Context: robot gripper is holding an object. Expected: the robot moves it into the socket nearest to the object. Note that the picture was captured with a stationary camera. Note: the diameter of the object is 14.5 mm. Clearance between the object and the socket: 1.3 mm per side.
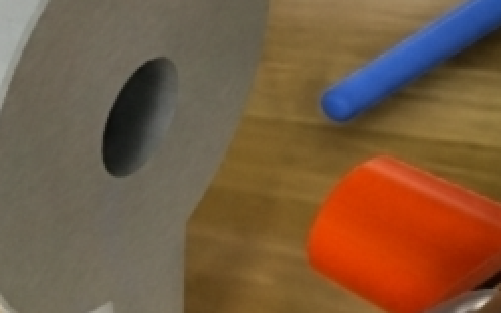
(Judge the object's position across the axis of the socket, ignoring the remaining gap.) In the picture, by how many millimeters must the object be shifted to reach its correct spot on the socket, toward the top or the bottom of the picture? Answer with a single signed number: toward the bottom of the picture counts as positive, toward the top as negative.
-1.5 mm
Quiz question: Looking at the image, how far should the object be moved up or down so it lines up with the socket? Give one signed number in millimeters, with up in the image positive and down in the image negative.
+1.5 mm
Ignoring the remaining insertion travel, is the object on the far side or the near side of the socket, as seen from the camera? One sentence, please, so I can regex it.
It is on the near side.
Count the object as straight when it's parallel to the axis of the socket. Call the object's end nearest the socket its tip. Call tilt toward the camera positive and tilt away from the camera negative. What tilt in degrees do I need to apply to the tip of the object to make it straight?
+11.8°
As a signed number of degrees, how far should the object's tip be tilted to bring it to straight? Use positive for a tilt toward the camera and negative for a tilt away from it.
+11.8°
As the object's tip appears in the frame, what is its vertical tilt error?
Tip tilted up
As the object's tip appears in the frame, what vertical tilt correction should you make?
Tip tilted down
